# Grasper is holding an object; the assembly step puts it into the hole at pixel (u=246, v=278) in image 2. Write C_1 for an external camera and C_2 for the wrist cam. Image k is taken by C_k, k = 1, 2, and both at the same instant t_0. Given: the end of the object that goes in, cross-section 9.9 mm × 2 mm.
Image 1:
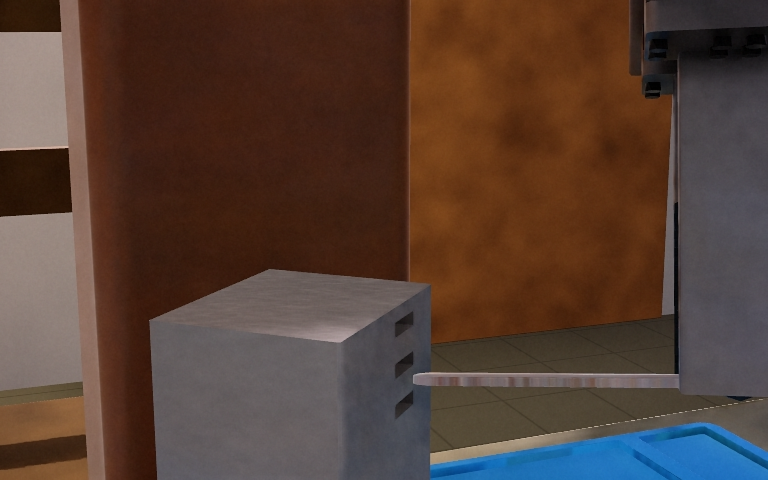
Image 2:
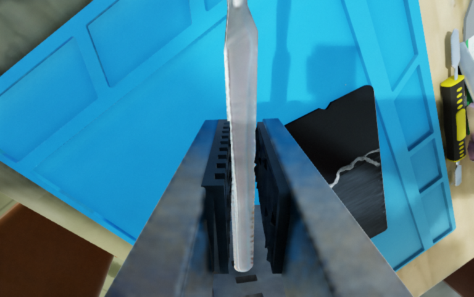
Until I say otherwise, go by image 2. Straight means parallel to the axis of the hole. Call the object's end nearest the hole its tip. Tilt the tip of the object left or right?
Left
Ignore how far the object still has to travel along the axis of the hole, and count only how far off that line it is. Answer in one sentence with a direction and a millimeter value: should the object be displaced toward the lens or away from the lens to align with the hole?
It should be displaced 3 mm toward the lens.
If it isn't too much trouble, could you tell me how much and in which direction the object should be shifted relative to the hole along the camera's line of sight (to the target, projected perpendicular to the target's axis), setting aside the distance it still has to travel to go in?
3 mm toward the camera
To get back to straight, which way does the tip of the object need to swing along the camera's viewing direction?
Toward the camera
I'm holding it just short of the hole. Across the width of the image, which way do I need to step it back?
To the right.
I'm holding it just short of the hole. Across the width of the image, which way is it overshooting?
To the left.
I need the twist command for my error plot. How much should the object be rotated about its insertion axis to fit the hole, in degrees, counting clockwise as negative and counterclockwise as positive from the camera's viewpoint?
11°
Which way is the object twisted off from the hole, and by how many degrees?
Clockwise, 11°
